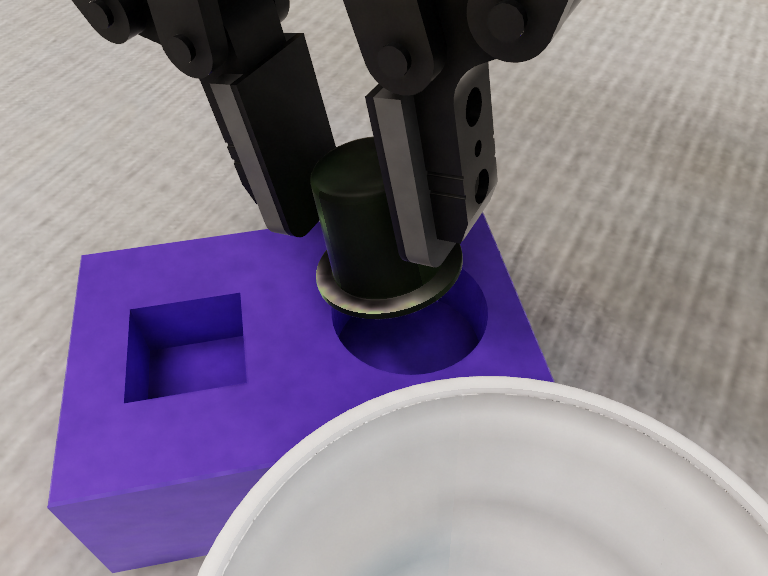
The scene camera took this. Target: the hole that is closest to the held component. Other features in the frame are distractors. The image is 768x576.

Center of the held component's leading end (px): [389, 267]
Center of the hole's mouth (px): [409, 308]
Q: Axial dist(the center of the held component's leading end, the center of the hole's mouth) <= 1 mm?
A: No
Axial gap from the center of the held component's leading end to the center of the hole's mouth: 8.2 mm
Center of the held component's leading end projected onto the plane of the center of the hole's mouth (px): [389, 290]
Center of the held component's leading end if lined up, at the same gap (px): [410, 286]
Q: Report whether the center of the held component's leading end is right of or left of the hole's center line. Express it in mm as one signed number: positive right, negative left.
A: -4.8
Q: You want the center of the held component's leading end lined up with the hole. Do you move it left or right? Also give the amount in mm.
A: Right, 4.8 mm
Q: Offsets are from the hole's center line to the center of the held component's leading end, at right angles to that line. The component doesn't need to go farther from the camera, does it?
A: No, it doesn't.
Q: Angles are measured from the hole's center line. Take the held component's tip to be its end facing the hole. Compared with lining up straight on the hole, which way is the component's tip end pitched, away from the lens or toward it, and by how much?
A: Toward the lens, 7.6°
